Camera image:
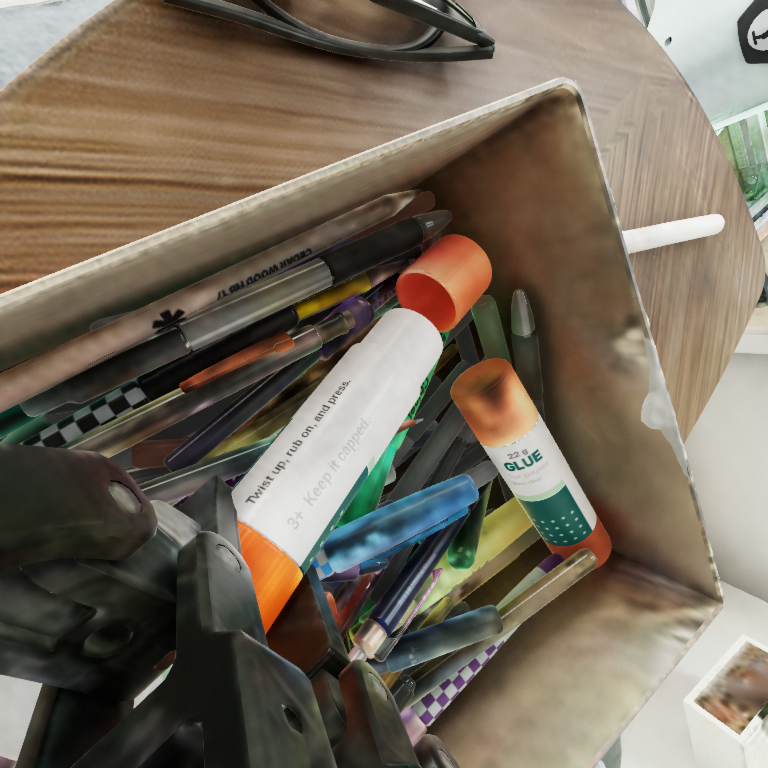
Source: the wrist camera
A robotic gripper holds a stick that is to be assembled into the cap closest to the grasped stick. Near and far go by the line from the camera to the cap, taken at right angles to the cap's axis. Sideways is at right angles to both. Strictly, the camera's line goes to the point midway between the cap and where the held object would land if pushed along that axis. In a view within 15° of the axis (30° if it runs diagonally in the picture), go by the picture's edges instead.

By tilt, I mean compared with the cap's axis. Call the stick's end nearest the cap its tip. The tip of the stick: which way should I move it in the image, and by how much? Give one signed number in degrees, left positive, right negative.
-4.8°
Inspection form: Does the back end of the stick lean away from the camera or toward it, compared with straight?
The back end leans 5.3° toward the camera.
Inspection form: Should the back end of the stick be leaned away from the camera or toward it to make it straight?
The back end should be leaned 5.3° away from the camera.
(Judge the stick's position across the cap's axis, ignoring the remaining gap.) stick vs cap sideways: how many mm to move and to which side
4.3 mm, left
